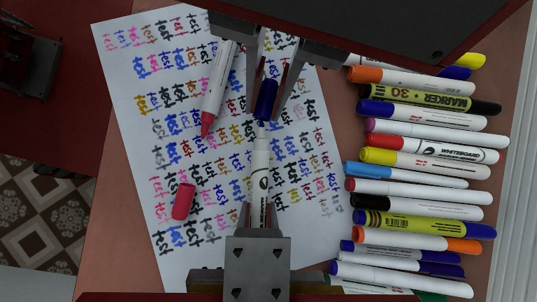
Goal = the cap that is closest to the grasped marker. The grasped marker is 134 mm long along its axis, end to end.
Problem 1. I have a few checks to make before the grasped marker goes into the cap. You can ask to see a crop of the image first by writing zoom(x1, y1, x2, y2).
zoom(200, 60, 300, 160)
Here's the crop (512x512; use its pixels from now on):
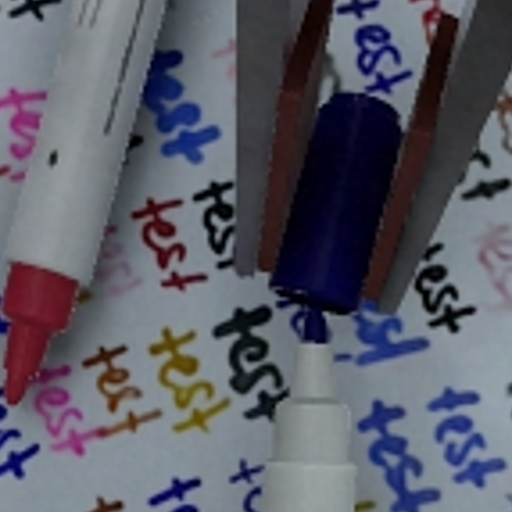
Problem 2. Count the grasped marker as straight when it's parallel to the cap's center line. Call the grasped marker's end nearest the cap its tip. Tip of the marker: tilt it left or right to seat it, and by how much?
Right by 13°
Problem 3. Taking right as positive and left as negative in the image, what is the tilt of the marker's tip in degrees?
-13°
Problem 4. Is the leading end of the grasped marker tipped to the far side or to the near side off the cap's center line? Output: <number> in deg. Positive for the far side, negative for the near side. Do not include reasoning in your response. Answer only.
-2
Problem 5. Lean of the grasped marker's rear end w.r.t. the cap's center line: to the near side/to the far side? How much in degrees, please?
Far side, 2 deg
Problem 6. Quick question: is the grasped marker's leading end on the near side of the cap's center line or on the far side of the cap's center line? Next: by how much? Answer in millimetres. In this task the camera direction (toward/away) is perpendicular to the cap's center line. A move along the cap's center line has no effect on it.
Hard to tell from this view: probably between 7.0 mm to the near side and 10.0 mm to the far side. A closer look or another angle would help.
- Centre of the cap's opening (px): (312, 302)
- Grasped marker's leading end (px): (316, 304)
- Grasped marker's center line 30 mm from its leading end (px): (309, 480)
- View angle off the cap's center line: 81 deg
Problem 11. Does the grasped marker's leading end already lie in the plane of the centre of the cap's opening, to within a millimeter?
Yes
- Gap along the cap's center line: 0.3 mm
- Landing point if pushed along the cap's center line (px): (316, 302)
